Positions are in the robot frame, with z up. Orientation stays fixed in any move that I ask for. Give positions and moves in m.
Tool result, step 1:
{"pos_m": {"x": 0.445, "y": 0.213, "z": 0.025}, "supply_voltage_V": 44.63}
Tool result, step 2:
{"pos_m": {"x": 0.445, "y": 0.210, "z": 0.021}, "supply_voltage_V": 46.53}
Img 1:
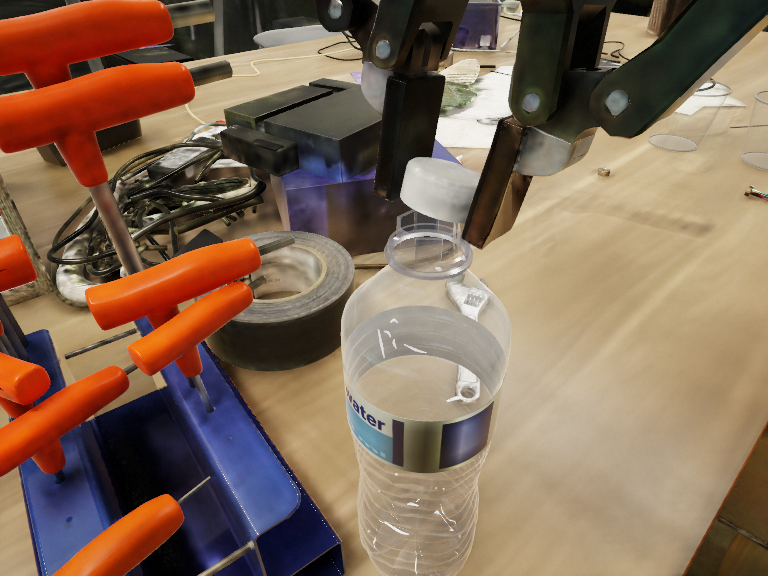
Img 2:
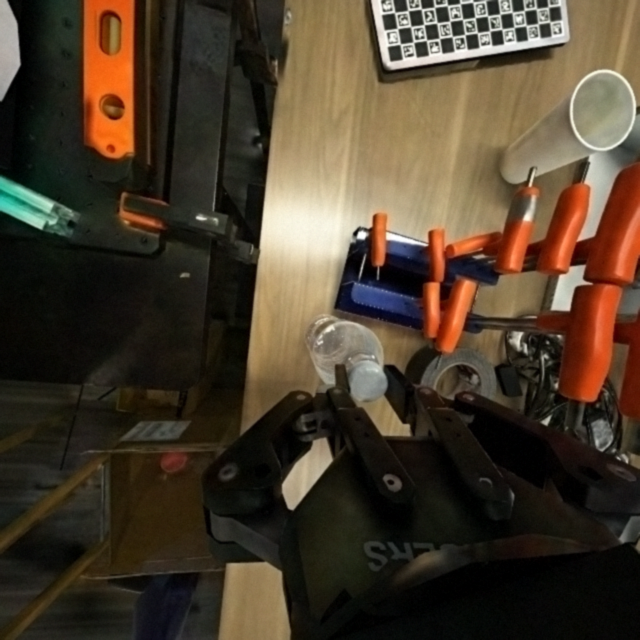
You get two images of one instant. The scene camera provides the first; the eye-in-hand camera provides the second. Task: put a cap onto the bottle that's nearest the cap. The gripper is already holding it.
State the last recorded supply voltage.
46.53 V
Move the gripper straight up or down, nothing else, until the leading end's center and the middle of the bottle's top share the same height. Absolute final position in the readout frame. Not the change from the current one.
{"x": 0.445, "y": 0.210, "z": 0.015}
